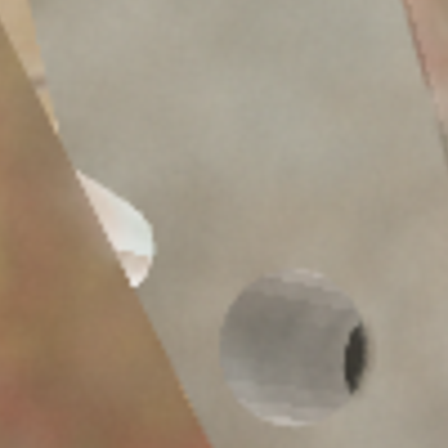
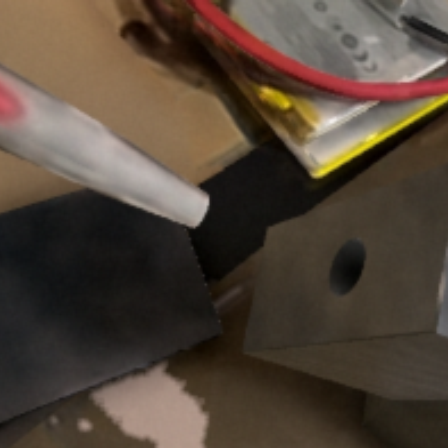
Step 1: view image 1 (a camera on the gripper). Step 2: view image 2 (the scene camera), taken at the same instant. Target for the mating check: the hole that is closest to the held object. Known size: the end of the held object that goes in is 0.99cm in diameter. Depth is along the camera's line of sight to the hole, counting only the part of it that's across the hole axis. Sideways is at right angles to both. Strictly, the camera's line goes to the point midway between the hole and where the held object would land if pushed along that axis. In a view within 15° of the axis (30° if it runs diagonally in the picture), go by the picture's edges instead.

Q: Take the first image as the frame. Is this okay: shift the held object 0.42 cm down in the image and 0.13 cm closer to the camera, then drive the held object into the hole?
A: No. Swing the held object's back end 4° farther from the camera, pivoting on its leading end. Then make that move, and guide it straight in.
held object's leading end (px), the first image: x=107, y=248
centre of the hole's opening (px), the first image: x=291, y=347
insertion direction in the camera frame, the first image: [0.55, 0.15, 0.82]
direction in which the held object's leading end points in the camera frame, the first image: [0.48, 0.15, 0.86]
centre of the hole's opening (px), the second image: x=346, y=267
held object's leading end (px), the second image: x=199, y=210
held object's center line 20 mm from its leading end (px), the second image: x=81, y=150
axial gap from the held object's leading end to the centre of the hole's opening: 2.76 cm
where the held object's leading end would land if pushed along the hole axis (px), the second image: x=334, y=267
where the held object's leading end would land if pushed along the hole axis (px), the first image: x=285, y=285
